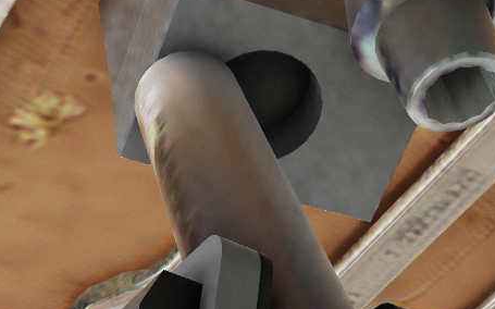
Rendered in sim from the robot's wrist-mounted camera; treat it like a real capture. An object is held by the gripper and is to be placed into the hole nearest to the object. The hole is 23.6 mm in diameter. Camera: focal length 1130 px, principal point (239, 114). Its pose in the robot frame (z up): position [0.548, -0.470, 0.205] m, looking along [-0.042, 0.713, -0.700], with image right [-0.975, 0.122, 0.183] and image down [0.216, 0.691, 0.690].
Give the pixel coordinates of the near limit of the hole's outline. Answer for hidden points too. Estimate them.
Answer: (246, 52)
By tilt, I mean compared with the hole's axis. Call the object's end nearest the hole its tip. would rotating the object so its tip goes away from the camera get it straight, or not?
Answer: no
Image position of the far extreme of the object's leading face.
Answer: (201, 146)
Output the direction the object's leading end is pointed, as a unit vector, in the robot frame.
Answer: [0.07, 0.35, -0.93]
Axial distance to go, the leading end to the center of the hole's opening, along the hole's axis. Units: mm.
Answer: 1.5 mm
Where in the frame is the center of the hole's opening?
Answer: (260, 107)
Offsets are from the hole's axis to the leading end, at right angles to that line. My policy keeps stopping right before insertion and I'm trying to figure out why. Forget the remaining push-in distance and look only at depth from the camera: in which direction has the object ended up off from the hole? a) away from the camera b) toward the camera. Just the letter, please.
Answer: b
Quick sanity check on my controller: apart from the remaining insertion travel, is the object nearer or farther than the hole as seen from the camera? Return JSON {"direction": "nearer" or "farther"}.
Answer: {"direction": "nearer"}
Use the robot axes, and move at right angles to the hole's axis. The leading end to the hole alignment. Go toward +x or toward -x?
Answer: -x
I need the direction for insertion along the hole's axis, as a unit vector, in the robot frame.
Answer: [0.00, 0.30, -0.96]
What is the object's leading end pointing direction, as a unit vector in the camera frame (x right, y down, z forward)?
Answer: [-0.20, -0.38, 0.90]
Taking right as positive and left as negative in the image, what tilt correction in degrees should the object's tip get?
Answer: 4°
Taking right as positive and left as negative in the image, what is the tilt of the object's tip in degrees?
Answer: -4°
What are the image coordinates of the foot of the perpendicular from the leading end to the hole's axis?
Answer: (262, 111)
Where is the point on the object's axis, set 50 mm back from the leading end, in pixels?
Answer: (240, 230)
